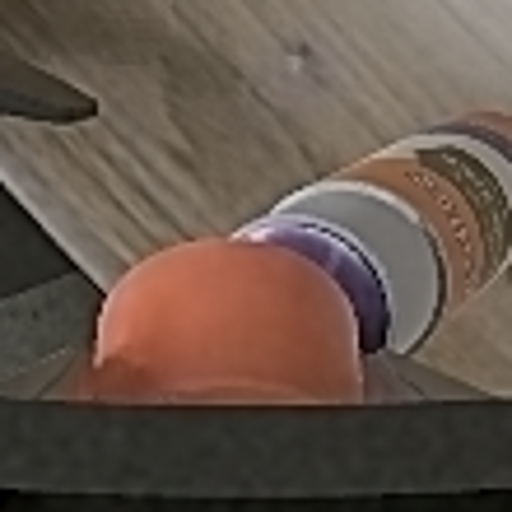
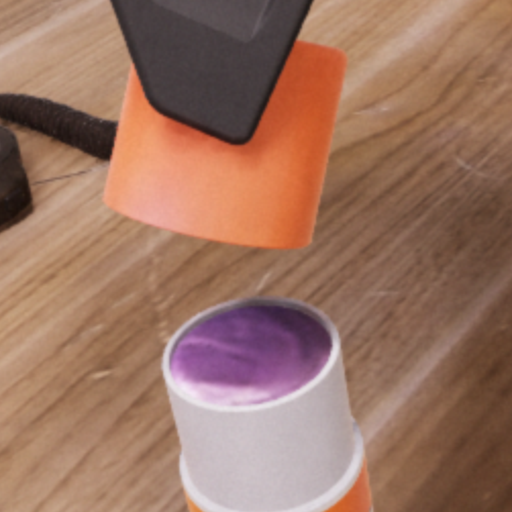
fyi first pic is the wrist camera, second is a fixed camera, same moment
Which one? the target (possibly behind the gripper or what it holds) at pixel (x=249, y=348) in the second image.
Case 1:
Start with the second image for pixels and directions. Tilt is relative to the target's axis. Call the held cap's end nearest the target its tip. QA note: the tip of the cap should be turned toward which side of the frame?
Right
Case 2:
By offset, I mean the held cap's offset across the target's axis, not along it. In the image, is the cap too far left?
Yes
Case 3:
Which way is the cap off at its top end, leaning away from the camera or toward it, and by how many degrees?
Away from the camera, 21°
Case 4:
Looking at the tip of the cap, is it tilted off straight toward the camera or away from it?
Toward
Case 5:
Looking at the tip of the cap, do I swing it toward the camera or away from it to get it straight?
Away
